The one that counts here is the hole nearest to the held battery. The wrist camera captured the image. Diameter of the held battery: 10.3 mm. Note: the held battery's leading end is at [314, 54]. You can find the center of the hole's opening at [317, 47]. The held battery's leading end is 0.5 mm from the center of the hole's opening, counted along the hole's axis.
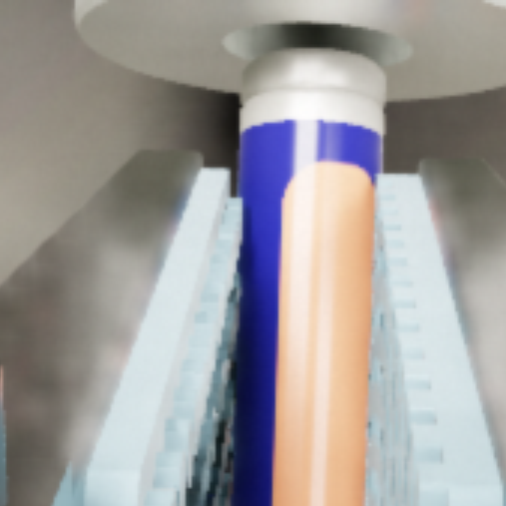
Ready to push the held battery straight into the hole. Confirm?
Not yet. Swing the held battery's tail end 4 degrees away from the viewer, pivoting on its leading end. Then guide it straight in.
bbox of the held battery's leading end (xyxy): [243, 31, 384, 76]
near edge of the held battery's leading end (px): [315, 31]
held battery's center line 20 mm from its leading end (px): [304, 335]
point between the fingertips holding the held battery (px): [304, 330]
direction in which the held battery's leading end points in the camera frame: [0.03, -1.00, -0.03]
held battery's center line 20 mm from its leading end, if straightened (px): [298, 337]
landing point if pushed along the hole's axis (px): [314, 47]
